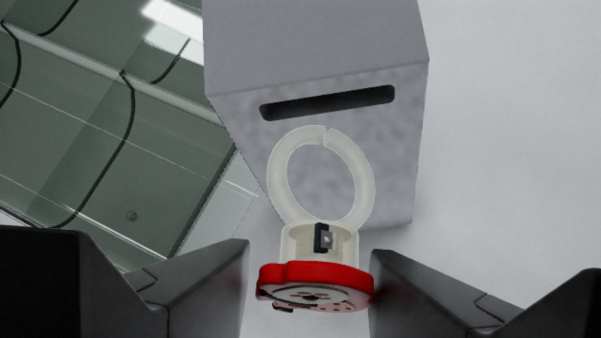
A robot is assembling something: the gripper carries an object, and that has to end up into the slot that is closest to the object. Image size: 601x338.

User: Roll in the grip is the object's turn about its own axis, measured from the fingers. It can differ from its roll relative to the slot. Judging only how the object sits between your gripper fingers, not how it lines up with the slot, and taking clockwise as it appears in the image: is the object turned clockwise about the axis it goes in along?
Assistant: Yes
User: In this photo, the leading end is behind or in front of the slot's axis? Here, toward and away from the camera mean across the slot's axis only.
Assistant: Behind
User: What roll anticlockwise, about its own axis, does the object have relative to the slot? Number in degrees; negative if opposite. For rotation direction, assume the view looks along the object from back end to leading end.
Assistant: -35
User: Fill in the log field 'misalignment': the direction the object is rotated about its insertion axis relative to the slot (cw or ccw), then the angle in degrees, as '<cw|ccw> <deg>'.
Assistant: cw 35
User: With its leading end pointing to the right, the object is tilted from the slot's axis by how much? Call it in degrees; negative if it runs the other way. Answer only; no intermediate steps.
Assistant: 9
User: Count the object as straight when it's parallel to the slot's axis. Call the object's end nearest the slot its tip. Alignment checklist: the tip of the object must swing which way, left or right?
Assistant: left
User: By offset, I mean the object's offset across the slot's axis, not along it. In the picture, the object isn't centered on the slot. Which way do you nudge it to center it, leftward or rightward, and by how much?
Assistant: Rightward, 1.1 mm
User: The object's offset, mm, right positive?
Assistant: -1.1 mm
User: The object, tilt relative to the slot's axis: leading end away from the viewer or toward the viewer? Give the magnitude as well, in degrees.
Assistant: 2° away
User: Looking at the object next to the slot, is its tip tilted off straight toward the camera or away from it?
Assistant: Its tip is tilted off away from the camera.
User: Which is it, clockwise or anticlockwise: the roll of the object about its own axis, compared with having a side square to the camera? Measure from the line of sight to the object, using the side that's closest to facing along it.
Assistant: Clockwise
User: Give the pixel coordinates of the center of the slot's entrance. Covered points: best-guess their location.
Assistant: x=327, y=103
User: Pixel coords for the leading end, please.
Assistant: x=324, y=129
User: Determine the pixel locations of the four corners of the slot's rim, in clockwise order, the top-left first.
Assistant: x=256, y=105, x=394, y=83, x=394, y=102, x=264, y=122
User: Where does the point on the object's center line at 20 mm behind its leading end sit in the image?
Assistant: x=320, y=223
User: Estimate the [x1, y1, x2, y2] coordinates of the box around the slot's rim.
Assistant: [256, 83, 394, 122]
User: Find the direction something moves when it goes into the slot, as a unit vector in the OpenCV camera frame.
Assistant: [-0.09, -0.92, 0.39]
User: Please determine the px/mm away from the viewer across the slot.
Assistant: 2.5
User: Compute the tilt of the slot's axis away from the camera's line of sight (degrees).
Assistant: 61
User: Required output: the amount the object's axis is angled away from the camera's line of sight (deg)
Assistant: 62
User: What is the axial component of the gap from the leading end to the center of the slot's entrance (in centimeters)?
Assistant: 0.25
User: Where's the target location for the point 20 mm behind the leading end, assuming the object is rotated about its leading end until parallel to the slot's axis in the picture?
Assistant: x=336, y=223
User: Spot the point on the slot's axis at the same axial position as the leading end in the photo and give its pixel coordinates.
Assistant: x=328, y=115
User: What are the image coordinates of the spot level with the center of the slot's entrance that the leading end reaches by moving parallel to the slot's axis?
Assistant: x=323, y=117
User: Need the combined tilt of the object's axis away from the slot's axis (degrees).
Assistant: 9
